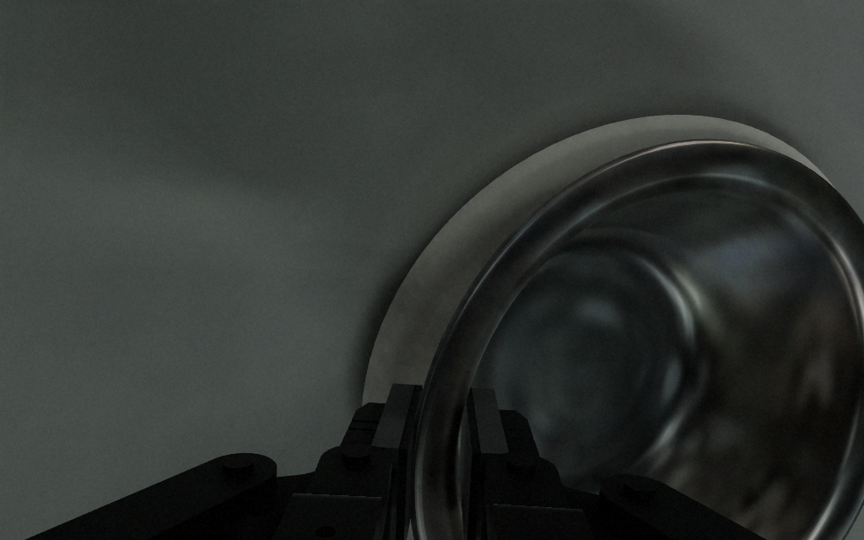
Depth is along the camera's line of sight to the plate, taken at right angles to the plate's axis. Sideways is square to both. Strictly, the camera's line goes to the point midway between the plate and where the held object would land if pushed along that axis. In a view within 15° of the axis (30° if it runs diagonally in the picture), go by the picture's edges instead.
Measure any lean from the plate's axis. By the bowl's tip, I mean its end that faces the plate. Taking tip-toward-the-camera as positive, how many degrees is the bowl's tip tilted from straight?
-2 degrees
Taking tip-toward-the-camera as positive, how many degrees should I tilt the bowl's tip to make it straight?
2 degrees
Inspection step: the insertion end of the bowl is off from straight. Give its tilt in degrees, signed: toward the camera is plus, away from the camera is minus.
-2°
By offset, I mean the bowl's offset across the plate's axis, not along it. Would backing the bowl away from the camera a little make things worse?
No
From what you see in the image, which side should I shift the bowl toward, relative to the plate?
The right
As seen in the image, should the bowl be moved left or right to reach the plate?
Right
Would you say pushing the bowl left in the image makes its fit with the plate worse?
Yes
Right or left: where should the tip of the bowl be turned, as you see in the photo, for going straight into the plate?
right
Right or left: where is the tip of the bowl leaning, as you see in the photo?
left
